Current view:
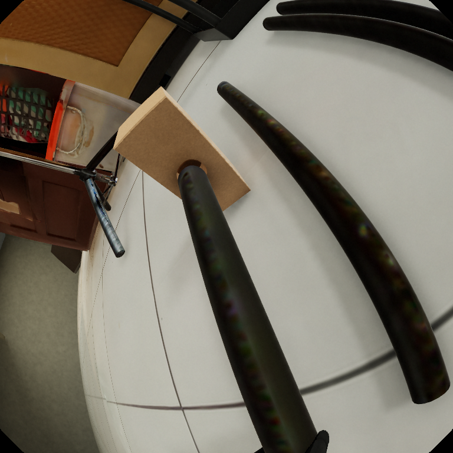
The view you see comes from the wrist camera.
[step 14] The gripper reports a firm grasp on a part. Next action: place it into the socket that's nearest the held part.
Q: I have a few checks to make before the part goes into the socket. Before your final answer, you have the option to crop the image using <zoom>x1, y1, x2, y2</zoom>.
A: <zoom>160, 130, 280, 250</zoom>
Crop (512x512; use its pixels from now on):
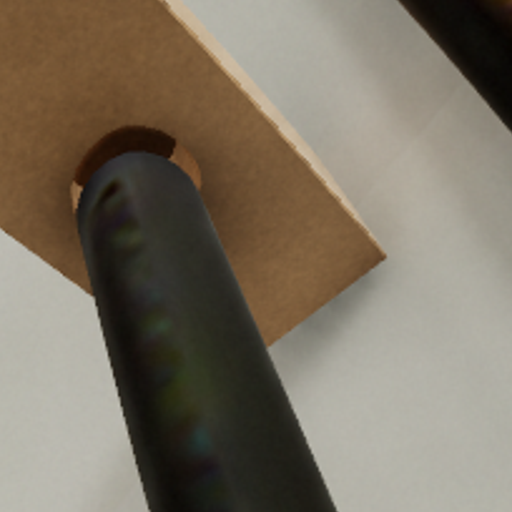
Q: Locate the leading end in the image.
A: (135, 207)
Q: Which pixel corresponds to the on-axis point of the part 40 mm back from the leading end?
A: (205, 413)
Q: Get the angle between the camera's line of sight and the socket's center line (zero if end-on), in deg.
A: 34°
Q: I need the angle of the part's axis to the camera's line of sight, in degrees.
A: 35°
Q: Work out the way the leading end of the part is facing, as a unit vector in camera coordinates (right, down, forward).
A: [-0.30, -0.72, 0.63]
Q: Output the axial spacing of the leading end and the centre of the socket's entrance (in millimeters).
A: 1.1 mm
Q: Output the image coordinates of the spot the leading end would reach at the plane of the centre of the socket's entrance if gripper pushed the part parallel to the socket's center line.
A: (134, 203)
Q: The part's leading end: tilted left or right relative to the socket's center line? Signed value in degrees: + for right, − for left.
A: +2
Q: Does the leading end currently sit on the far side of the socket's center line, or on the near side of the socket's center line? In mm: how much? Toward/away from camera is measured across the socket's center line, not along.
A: Far side, 2.7 mm
